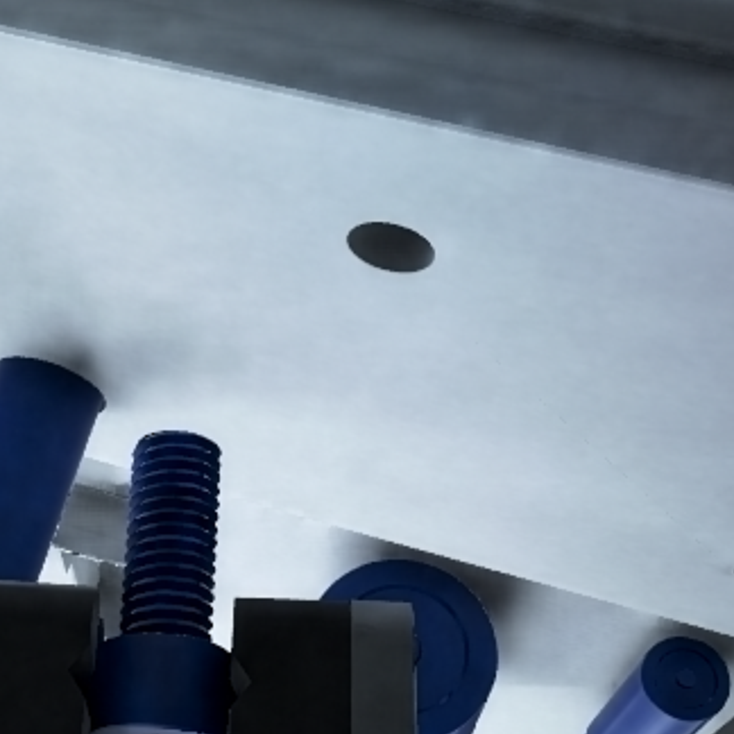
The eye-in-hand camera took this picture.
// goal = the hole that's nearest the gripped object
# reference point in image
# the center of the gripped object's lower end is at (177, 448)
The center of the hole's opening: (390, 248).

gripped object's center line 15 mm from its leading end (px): (167, 600)
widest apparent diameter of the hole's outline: 88 px
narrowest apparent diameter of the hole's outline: 45 px
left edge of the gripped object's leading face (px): (132, 444)
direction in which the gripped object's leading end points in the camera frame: [0.09, -0.88, 0.46]
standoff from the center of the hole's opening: 32 mm
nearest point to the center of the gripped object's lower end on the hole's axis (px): (308, 527)

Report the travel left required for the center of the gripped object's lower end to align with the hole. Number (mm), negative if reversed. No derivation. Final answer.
-14

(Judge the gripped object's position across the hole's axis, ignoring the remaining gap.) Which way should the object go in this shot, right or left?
It should go right.

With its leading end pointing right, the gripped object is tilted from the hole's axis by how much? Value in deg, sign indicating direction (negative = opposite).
-14

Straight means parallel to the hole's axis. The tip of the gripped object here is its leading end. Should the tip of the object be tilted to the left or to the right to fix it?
The tip should be tilted to the right.

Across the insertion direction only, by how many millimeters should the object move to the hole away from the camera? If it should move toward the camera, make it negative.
+9 mm

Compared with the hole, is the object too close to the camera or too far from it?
Too close
